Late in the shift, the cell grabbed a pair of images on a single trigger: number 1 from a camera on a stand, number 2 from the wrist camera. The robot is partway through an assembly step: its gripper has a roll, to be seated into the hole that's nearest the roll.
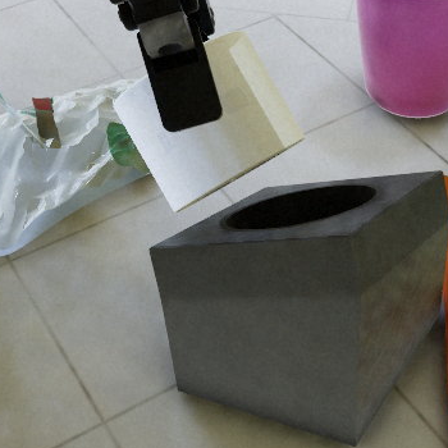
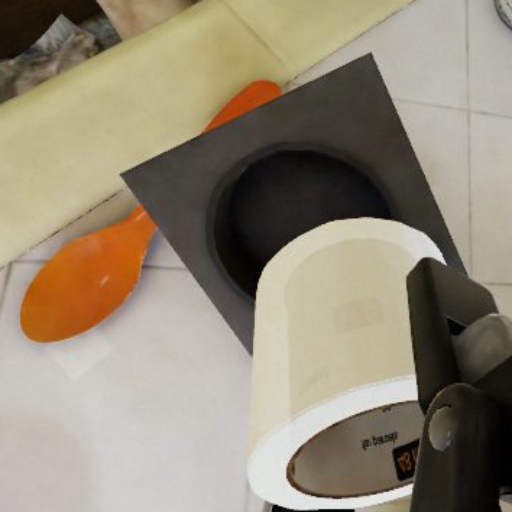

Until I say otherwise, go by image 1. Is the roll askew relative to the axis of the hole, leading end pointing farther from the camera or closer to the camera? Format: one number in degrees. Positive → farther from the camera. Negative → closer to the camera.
-10

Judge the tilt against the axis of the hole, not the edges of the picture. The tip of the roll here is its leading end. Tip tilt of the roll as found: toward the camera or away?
As found, the tip is tilted 10° toward the camera.

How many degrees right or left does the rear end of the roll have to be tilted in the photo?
18° right.

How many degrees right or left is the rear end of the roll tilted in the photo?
18° left.
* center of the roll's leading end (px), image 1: [240, 176]
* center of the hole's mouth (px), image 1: [301, 206]
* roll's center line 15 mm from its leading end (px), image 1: [221, 142]
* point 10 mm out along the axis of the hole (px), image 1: [295, 181]
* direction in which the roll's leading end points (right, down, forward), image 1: [0.50, 0.87, 0.00]
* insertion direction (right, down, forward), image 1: [0.21, 0.96, 0.17]
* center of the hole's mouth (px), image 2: [305, 238]
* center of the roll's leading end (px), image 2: [355, 291]
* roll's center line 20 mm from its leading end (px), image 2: [366, 346]
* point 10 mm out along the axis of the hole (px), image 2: [300, 250]
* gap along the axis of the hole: 16.6 mm
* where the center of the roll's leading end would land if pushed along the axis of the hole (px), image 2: [357, 268]
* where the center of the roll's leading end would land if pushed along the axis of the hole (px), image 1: [249, 216]

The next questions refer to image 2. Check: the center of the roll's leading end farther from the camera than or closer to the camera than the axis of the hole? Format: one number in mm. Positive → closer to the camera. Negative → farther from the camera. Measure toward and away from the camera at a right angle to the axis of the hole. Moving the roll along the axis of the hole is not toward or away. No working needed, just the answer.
-7.1

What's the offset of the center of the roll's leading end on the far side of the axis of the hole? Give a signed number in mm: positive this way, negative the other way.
7.1
